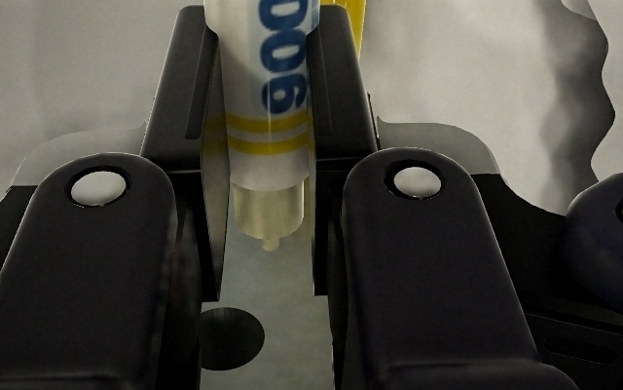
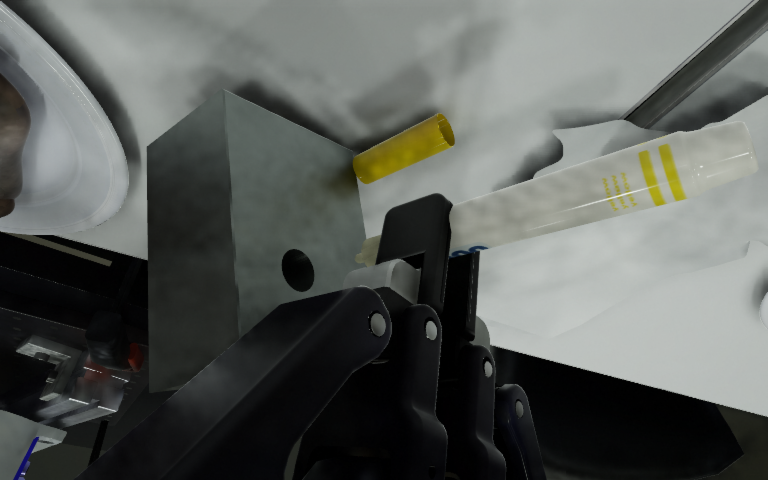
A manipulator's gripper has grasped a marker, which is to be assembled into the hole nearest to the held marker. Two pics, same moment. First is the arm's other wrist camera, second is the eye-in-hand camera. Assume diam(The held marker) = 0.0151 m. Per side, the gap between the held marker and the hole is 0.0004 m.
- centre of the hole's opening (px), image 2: (298, 270)
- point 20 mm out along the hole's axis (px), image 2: (340, 254)
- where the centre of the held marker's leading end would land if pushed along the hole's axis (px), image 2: (317, 273)
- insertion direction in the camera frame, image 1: [-0.04, 0.82, 0.57]
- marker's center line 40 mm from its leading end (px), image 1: (263, 39)
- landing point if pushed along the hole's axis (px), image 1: (270, 323)
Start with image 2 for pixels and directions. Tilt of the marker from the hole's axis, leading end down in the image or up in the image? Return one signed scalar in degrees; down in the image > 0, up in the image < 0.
-3
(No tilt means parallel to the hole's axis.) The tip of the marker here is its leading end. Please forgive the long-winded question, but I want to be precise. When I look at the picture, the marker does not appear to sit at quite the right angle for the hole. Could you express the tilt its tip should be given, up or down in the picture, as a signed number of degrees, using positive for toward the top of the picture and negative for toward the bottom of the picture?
-3°
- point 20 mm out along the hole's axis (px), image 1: (217, 255)
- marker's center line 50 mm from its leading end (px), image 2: (483, 222)
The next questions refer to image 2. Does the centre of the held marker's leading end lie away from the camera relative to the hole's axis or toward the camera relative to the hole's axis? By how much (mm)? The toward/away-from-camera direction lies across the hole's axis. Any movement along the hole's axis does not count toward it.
away, 8.9 mm
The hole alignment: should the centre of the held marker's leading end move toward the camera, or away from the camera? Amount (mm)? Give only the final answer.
toward, 8.9 mm
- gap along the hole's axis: 18.7 mm
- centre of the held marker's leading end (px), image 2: (355, 259)
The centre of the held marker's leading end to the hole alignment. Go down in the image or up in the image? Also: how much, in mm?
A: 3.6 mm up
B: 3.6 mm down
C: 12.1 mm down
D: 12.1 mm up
A
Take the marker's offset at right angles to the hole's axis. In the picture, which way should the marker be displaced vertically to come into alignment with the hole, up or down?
Up
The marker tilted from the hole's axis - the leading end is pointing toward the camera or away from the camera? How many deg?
away, 5°
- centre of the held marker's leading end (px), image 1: (270, 248)
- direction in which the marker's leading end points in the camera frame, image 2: [-0.77, 0.24, 0.59]
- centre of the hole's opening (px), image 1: (222, 337)
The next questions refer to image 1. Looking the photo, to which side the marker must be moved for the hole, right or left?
Left
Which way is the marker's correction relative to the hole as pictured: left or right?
Left
